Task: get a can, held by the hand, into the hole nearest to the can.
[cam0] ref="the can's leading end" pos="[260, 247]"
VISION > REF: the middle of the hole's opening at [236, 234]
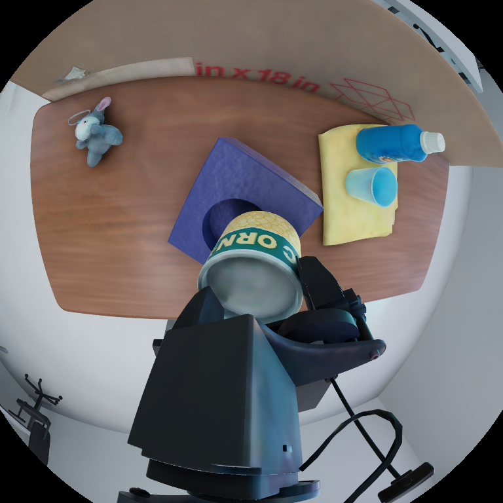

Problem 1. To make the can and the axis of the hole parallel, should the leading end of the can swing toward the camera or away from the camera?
Away

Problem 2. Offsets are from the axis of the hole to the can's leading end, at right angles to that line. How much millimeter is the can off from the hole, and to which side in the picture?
24 mm to the right

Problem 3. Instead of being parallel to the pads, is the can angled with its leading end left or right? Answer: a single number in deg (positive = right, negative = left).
9

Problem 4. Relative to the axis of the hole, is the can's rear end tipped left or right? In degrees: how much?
1° right
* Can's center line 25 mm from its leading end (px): [256, 265]
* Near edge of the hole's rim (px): [248, 201]
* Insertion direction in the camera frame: [0.17, -0.51, 0.84]
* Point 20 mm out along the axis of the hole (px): [230, 244]
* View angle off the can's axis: 32°
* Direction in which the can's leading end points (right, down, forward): [0.16, -0.54, 0.83]
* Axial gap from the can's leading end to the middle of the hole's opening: 16 mm
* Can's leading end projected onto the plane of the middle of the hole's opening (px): [263, 238]
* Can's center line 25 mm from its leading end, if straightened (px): [256, 264]
